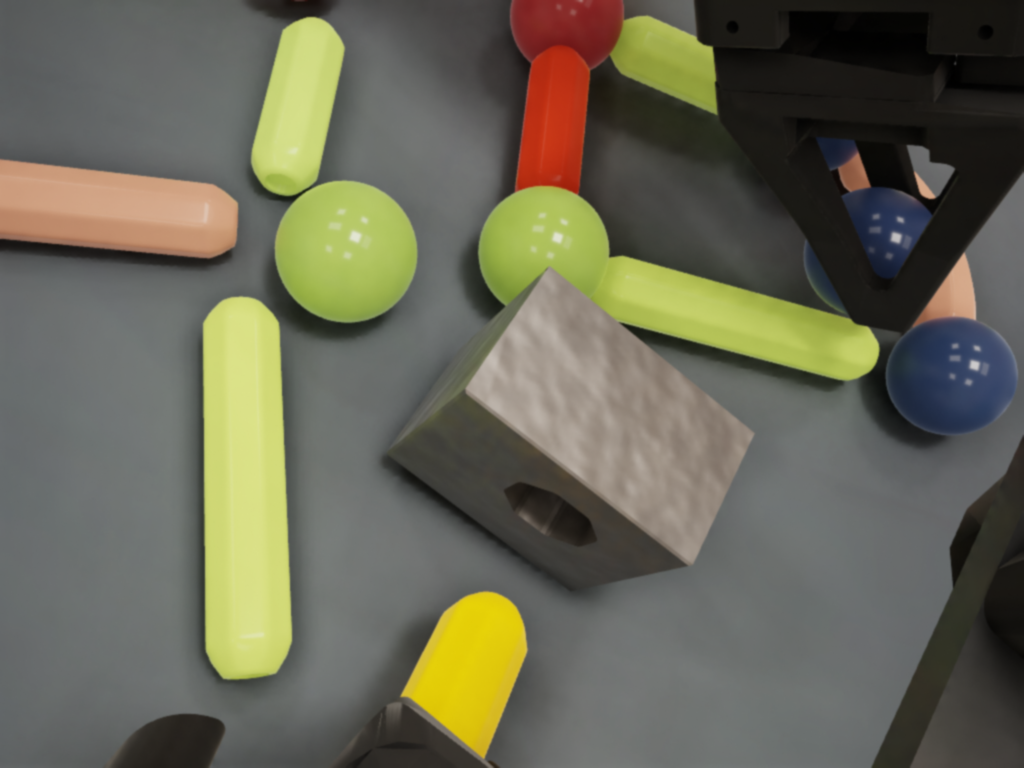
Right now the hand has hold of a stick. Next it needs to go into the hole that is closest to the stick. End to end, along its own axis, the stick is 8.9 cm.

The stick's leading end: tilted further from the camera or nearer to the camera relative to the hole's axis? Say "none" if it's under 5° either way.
Further
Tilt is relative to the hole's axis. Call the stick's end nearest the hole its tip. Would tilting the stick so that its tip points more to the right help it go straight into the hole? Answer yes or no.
yes
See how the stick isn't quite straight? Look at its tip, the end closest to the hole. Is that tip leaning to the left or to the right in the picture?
Left
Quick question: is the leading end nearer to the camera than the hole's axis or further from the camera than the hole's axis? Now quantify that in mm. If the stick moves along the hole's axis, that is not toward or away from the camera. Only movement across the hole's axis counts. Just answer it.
2 mm further
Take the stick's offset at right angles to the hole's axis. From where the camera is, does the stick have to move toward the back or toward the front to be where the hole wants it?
front
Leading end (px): (495, 609)
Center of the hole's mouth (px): (549, 515)
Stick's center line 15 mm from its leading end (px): (469, 666)
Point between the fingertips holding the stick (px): (428, 759)
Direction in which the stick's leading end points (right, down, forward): [0.33, -0.57, 0.76]
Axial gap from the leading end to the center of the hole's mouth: 24 mm
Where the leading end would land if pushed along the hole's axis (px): (548, 518)
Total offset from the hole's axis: 2 mm
